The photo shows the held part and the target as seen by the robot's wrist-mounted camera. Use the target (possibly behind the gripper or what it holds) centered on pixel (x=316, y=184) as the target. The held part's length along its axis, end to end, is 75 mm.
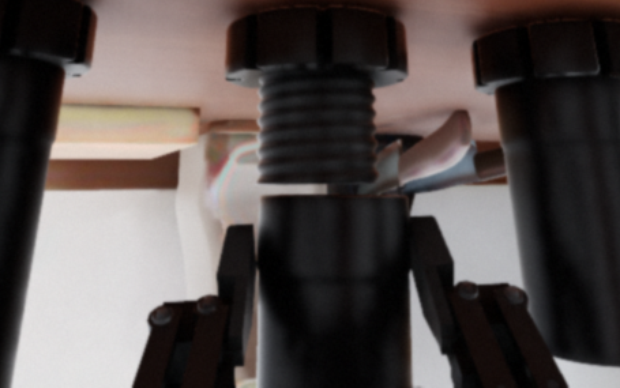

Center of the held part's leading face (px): (333, 195)
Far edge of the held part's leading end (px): (332, 194)
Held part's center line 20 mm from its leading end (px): (333, 272)
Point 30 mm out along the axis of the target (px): (317, 303)
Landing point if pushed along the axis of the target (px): (333, 184)
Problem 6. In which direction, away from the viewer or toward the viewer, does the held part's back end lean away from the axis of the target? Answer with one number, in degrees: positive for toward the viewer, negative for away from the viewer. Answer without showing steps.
0
